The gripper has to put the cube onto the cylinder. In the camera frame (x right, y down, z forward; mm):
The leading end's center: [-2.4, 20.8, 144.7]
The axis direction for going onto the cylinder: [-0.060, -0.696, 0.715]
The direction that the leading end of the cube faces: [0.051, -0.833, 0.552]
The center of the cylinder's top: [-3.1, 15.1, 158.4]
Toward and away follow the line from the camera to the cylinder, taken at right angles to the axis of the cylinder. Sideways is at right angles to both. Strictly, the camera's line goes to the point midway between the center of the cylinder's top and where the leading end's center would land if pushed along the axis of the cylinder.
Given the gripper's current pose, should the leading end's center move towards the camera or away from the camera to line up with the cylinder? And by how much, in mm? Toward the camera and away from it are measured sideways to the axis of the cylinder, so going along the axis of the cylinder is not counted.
away, 5.4 mm
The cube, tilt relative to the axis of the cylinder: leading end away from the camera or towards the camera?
towards
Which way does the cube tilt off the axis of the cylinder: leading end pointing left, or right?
right
